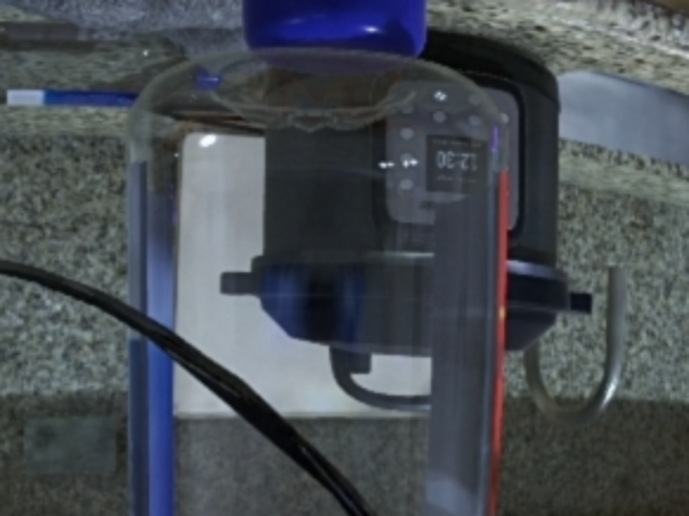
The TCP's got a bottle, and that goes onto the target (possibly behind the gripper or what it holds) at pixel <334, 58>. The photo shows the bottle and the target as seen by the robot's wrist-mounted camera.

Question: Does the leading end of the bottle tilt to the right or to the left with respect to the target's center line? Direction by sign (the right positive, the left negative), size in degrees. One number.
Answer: -1
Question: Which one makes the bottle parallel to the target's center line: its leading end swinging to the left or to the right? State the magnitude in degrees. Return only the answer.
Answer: right, 1°
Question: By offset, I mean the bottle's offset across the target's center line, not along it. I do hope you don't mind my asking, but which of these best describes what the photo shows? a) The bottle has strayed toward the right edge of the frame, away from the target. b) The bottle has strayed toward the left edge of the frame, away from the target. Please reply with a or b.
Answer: b
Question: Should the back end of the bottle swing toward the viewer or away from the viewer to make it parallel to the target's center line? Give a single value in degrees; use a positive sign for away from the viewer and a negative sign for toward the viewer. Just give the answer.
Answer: 0
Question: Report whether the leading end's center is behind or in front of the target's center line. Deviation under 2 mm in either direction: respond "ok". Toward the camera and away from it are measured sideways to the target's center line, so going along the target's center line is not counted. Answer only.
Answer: behind
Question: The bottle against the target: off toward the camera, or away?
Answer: away
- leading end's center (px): [311, 83]
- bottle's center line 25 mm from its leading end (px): [312, 222]
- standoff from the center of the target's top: 3 mm
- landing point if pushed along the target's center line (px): [311, 67]
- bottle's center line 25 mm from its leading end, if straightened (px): [310, 222]
